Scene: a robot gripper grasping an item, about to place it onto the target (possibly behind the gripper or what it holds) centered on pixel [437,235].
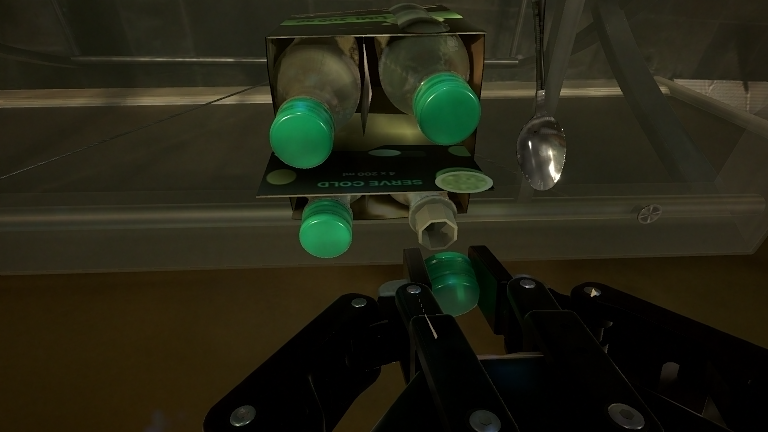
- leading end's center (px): (443, 269)
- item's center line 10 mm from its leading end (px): (448, 288)
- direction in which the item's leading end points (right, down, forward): [-0.06, -0.67, 0.74]
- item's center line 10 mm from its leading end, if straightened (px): (448, 286)
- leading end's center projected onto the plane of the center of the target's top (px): (435, 238)
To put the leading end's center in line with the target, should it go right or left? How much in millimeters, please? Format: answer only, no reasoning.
1.6 mm right
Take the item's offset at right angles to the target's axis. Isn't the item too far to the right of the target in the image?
No
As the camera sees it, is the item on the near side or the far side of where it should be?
the far side
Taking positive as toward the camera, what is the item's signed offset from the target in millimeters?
-1.8 mm
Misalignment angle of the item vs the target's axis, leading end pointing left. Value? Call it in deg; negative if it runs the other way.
-2
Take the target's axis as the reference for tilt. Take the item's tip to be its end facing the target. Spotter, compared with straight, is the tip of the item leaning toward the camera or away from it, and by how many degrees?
Toward the camera, 7°
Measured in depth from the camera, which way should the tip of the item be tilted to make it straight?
Away from the camera
